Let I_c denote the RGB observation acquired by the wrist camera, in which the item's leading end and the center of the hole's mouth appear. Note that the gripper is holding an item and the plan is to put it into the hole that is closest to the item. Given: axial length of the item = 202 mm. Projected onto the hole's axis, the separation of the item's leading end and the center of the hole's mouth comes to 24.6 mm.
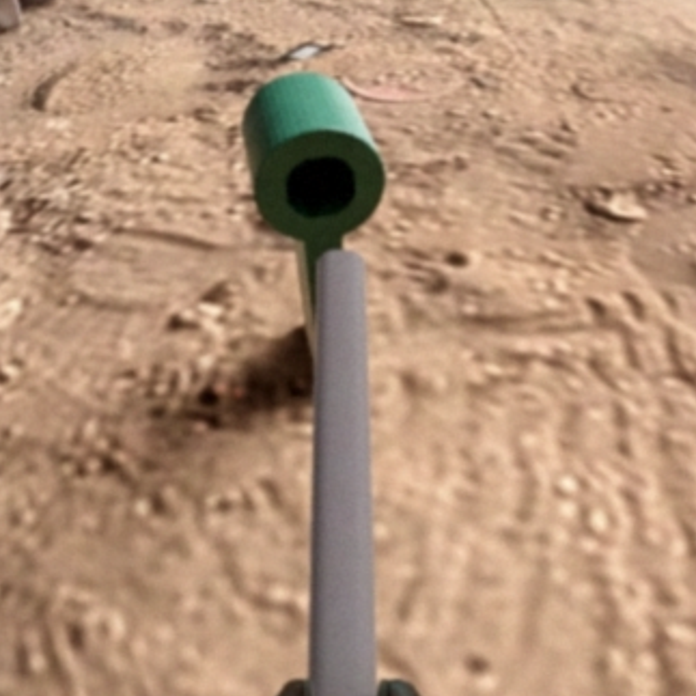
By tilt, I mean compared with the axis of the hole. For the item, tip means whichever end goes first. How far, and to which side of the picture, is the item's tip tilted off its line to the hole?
12° to the right
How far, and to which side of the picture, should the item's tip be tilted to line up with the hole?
12° to the left
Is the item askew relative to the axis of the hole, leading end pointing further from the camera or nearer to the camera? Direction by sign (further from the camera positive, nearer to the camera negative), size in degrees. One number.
-3
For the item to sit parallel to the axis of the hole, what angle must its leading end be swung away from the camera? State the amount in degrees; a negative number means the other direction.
3
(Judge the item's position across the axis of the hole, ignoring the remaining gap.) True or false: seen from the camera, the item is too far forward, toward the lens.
False
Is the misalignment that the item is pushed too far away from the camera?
Yes
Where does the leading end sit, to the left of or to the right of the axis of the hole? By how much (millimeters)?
1.2 mm left
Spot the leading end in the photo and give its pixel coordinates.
[341, 267]
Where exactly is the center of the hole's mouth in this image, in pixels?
[320, 188]
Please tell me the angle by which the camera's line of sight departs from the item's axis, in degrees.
42
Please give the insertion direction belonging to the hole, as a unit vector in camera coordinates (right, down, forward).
[-0.18, -0.75, 0.64]
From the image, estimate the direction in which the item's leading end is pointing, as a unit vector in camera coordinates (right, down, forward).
[0.00, -0.82, 0.58]
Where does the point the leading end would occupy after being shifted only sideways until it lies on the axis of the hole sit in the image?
[342, 250]
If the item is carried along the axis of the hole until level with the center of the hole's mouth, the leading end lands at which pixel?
[320, 204]
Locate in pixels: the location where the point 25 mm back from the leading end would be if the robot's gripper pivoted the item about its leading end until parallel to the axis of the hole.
[368, 352]
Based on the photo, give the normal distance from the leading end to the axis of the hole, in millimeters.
4.1
